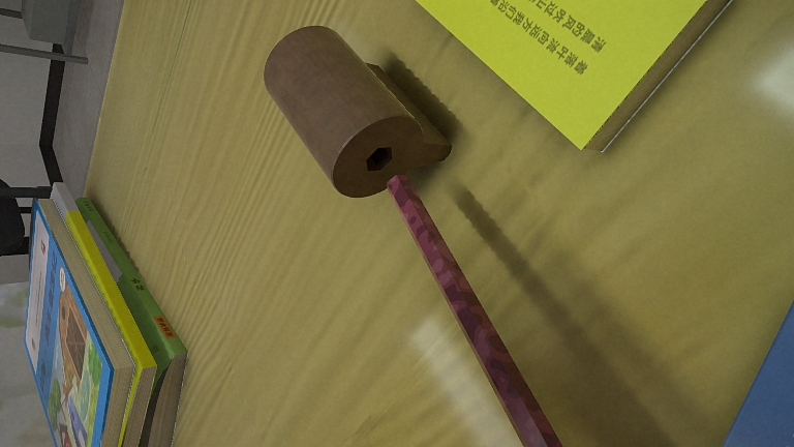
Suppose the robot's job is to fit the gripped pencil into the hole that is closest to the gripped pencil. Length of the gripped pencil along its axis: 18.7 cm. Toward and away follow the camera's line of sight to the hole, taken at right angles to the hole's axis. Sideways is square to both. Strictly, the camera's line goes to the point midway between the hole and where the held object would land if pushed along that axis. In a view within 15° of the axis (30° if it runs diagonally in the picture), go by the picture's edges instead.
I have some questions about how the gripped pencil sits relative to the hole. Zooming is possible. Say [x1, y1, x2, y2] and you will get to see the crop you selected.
[330, 100, 480, 250]
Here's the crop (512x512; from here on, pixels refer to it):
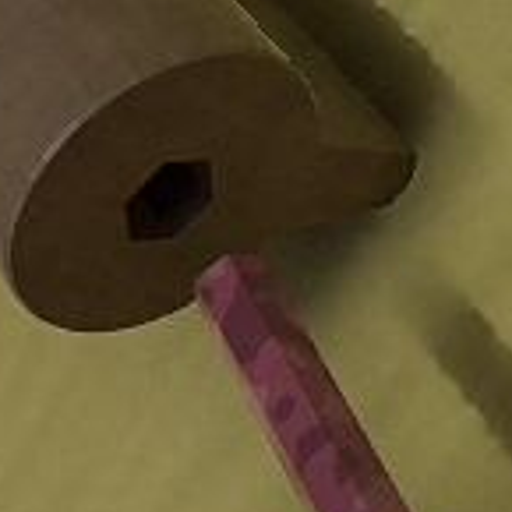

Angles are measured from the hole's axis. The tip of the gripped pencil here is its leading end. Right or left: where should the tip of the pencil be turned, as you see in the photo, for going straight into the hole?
left

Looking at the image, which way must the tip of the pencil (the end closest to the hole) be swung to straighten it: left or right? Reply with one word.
left

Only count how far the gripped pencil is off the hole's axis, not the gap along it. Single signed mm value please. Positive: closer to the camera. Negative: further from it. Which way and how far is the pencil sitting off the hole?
-2.4

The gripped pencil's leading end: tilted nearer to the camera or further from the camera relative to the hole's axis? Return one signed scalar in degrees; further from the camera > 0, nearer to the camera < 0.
7.6

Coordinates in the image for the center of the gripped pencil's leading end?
(230, 282)

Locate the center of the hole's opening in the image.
(169, 201)

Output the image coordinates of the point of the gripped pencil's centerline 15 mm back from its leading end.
(300, 409)

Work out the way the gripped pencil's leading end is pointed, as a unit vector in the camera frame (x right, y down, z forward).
[-0.37, -0.71, 0.59]

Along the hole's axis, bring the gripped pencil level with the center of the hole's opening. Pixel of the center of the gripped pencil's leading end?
(177, 215)

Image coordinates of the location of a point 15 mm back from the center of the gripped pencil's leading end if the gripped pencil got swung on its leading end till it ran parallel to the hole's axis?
(328, 406)

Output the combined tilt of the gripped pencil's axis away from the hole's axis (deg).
10.5
